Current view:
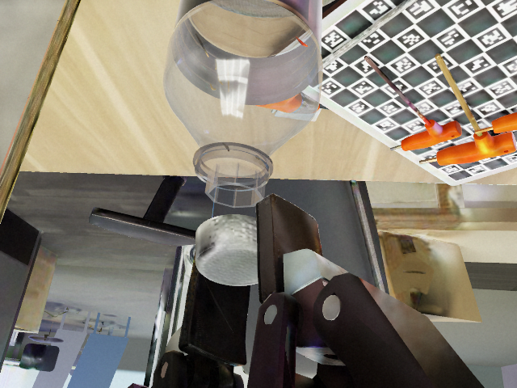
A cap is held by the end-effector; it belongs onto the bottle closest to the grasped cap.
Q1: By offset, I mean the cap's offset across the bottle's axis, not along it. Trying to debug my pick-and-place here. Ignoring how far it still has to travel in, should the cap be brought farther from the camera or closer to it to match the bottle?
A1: Farther

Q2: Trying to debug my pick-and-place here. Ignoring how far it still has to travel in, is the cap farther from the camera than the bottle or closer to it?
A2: Closer

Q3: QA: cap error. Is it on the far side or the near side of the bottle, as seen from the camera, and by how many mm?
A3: Near side, 5.8 mm

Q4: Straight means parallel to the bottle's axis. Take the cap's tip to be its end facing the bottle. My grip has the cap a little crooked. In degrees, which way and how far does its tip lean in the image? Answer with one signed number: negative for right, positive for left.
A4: 4°

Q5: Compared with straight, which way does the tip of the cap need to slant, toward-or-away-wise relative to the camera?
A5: Toward the camera

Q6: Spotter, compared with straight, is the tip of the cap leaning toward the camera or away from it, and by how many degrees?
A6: Away from the camera, 15°

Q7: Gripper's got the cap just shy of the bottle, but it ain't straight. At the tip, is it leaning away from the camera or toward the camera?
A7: Away

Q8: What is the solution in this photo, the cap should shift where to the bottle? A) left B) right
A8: A

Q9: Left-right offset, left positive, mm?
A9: -2.0 mm

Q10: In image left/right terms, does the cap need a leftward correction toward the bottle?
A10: Yes
